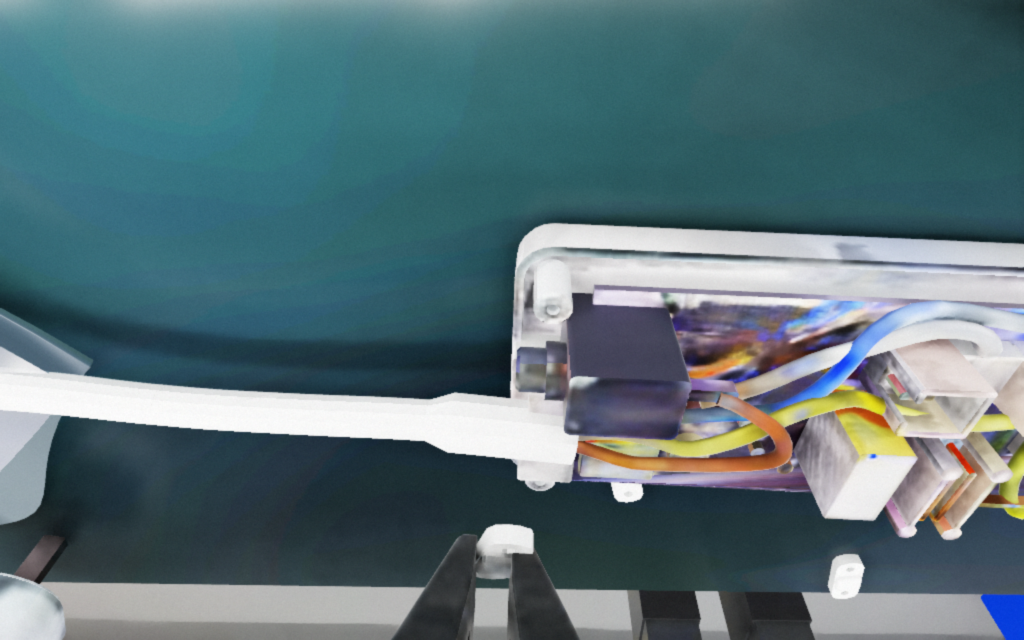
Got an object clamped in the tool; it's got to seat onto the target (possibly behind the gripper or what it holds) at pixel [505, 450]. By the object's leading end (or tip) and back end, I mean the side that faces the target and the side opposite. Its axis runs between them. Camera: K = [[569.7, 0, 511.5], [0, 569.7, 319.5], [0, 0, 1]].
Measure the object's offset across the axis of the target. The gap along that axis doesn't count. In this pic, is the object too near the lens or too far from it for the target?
Too far
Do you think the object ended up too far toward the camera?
No
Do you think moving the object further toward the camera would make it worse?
No
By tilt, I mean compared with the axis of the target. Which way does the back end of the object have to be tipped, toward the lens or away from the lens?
Toward the lens
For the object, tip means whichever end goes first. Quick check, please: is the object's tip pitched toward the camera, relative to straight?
Yes
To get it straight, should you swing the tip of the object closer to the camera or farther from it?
farther
